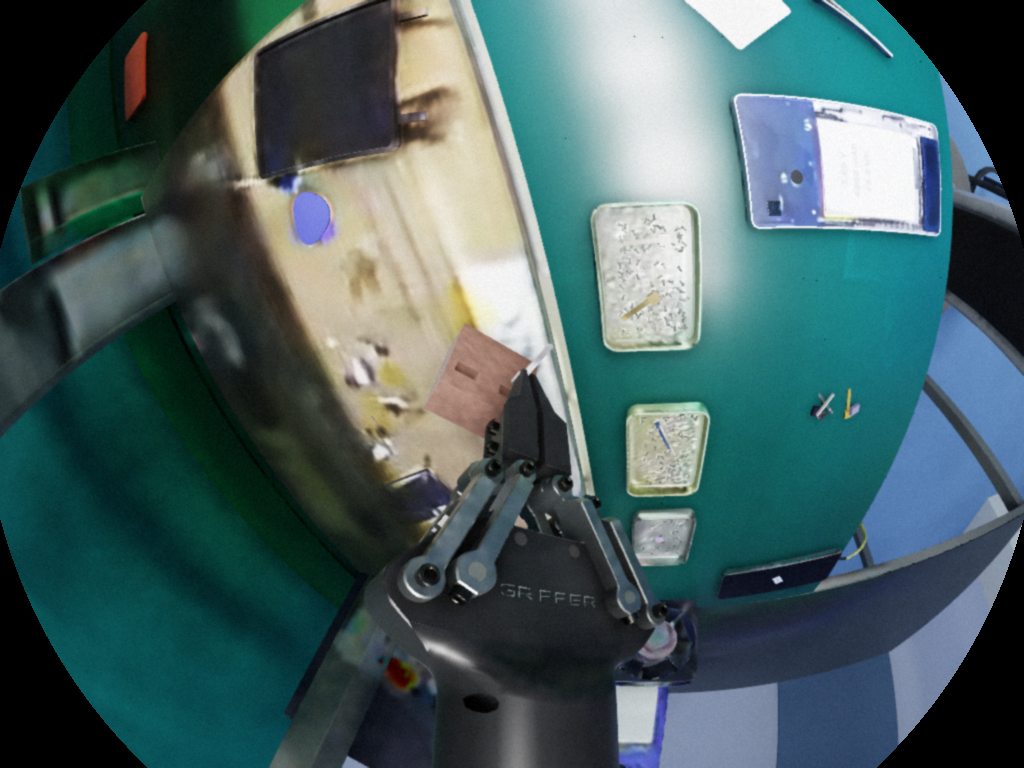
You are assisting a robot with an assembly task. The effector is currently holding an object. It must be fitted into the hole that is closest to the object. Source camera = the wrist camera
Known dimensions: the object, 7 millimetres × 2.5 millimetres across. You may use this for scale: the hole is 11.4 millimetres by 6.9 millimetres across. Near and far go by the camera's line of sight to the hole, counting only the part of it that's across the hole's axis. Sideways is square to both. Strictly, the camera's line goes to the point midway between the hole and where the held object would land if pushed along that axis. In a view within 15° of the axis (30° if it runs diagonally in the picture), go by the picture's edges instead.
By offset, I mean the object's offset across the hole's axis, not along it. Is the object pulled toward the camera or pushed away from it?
pushed
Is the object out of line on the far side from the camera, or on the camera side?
On the far side from the camera, 5.4 mm.
